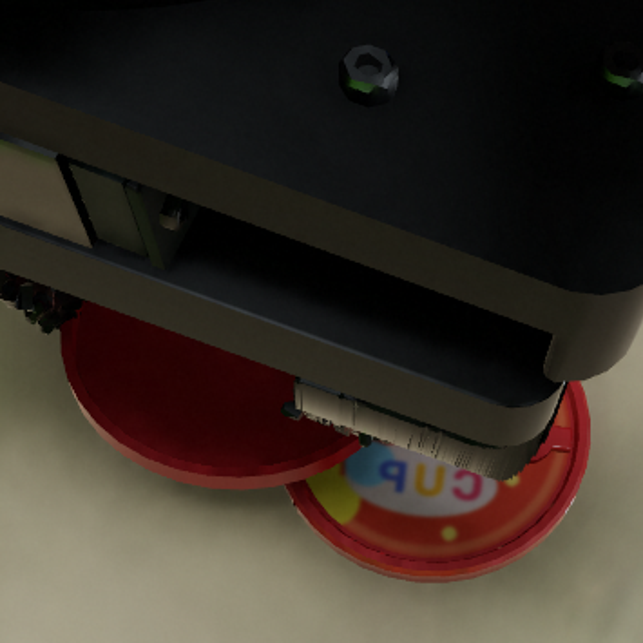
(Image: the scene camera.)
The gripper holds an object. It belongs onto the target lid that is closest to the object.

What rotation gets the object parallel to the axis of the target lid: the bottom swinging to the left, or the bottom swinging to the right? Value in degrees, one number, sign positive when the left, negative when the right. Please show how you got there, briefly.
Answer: Bottom at (243, 346)
10 mm back along its center line: (239, 306)
If it were straight, that would be at (234, 314)
The difference has a component of 6.4 px to the right
At about 7.2 px/mm, that's 6.4 / 7.2 = 0.9 mm
Its rear end leans asin(0.9 / 10) = 5° that way, so its bottom points to the left
Answer: -5
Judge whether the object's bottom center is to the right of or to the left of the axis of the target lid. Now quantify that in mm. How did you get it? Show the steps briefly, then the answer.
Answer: Bottom at (243, 346), target lid at (435, 422)
Gap along the axis ≈ 6.2 mm
Pushed straight on, it lands at (249, 363)
Its miss has a component of 175.3 px to the left
Scale that way ≈ 6.48 px/mm
Offset = 175.3 / 6.48 = 27.1 mm
Answer: 27.1 mm left
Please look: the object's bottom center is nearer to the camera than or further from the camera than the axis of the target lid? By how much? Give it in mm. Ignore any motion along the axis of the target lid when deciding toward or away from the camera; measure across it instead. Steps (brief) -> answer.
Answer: Bottom at (243, 346), target lid at (435, 422)
Gap along the axis ≈ 6.2 mm
Pushed straight on, it lands at (249, 363)
Its miss has a component of 81.1 px further from the camera
Scale that way ≈ 5.81 px/mm
Offset = 81.1 / 5.81 = 14.0 mm
Answer: 14.0 mm further
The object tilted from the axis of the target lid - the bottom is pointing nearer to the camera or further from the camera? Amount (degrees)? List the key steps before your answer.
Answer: Bottom at (243, 346)
10 mm back along its center line: (239, 306)
If it were straight, that would be at (234, 314)
The difference has a component of 8.1 px further from the camera
At about 6.18 px/mm, that's 8.1 / 6.18 = 1.3 mm
Its rear end leans asin(1.3 / 10) = 7° that way, so its bottom points nearer to the camera
Answer: 7° nearer
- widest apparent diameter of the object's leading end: 342 px
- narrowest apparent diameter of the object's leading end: 272 px
